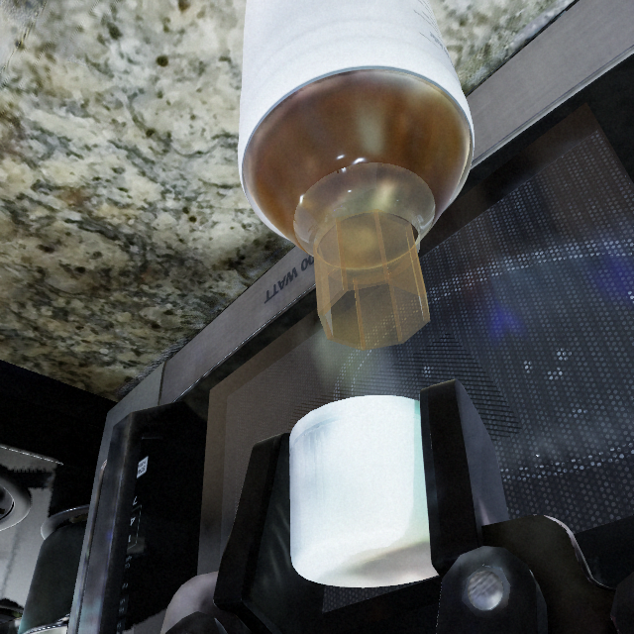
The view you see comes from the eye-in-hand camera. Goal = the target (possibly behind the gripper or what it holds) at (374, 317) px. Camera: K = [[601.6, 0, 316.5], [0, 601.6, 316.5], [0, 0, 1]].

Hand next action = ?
Shift the grasped item 4.7 mm to the right and 2.7 mm nearer to the camera. Then guide it straight on.
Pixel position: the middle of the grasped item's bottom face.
(367, 435)
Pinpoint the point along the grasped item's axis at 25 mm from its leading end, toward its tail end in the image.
(383, 567)
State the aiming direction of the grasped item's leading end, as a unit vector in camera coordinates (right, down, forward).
[-0.06, -0.78, 0.63]
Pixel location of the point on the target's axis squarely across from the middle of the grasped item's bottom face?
(390, 425)
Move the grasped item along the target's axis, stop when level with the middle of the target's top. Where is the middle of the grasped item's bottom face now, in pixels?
(354, 327)
